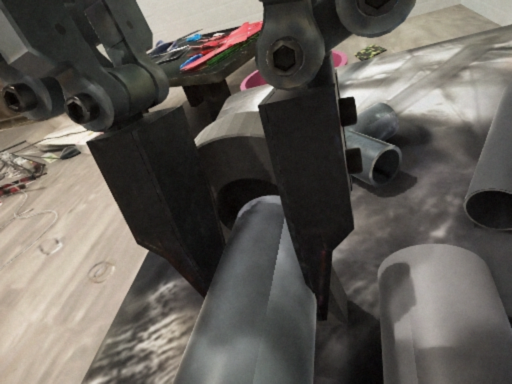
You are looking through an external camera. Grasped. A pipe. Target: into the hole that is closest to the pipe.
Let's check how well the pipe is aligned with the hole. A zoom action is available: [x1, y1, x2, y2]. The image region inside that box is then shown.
[130, 74, 440, 384]
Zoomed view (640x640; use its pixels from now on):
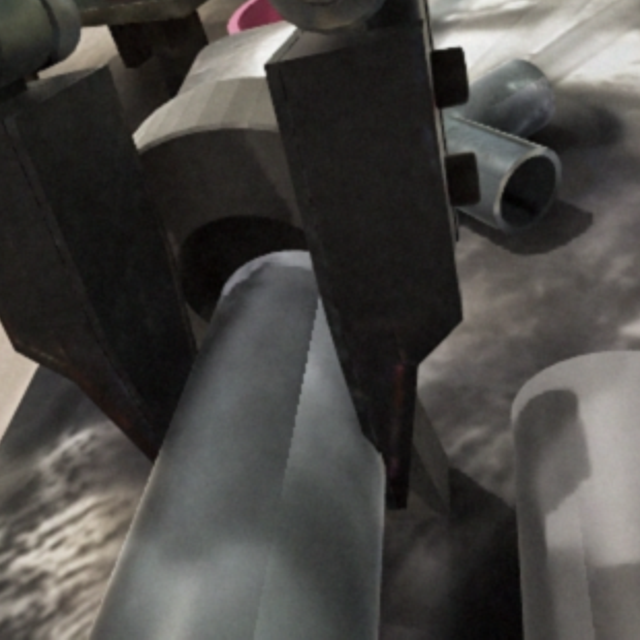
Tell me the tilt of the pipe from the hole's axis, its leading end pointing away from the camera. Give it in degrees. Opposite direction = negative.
5
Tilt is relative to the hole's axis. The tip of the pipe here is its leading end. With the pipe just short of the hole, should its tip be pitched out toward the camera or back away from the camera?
Out toward the camera
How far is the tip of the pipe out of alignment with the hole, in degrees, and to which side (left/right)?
2 degrees, right
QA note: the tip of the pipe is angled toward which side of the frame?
Right
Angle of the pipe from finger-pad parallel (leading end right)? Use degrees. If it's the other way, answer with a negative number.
-1
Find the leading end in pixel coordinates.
[303, 321]
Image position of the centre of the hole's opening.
[257, 284]
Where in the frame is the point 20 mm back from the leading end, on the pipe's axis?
[282, 421]
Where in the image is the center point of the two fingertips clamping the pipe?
[303, 496]
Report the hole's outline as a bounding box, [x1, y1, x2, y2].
[174, 215, 343, 342]
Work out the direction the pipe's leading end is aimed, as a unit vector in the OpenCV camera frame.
[0.19, -0.56, 0.81]
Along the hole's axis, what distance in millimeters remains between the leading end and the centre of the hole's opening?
6.5 mm
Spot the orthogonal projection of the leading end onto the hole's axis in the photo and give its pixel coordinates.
[250, 312]
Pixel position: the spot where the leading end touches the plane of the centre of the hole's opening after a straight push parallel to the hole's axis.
[308, 292]
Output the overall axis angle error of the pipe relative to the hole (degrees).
5
